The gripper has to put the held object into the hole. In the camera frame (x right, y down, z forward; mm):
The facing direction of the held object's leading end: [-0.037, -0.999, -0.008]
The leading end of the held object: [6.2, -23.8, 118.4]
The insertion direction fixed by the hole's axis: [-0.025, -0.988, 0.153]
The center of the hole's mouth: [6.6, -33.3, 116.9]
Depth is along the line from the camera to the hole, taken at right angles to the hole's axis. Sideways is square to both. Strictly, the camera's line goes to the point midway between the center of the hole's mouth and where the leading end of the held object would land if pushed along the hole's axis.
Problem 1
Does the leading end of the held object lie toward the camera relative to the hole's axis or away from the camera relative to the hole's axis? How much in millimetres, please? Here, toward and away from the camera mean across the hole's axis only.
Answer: away, 2.9 mm
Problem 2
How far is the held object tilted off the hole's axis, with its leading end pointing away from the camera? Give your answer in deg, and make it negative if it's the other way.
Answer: -9
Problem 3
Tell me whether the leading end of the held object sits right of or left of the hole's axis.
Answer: left
